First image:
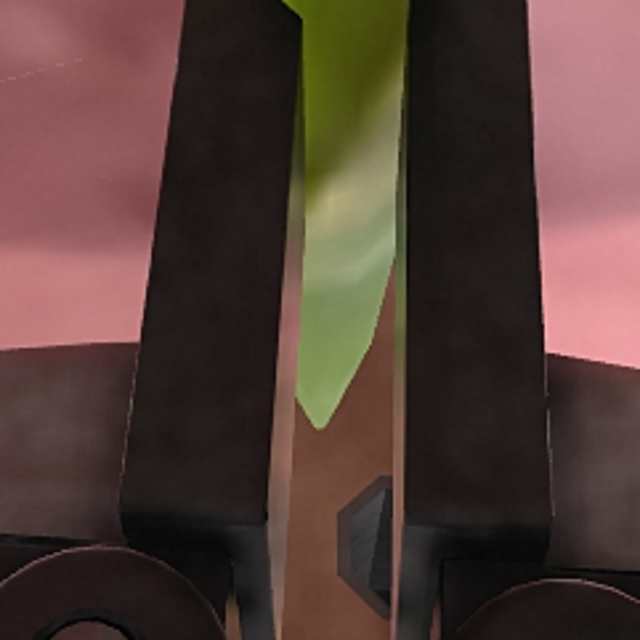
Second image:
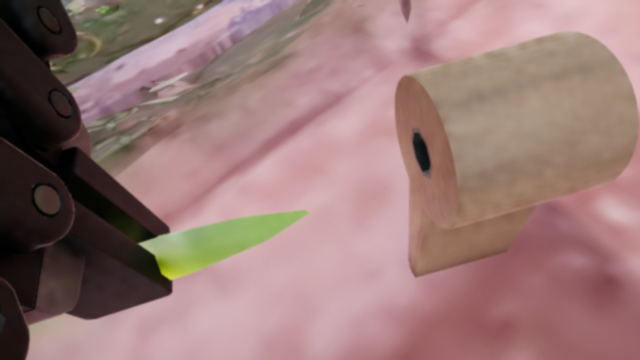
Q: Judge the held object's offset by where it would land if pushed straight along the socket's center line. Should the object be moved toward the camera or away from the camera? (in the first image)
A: away from the camera

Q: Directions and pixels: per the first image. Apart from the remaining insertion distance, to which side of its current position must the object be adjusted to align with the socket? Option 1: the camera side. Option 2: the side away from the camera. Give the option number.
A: 2

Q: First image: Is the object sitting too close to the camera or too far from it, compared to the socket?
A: Too close

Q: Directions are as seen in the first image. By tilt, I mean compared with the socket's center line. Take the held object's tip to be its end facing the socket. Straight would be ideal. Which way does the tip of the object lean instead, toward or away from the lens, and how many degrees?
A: Toward the lens, 2°

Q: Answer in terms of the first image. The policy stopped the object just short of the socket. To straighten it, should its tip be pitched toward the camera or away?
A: Its tip should be pitched away from the camera.

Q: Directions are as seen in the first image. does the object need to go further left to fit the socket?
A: no
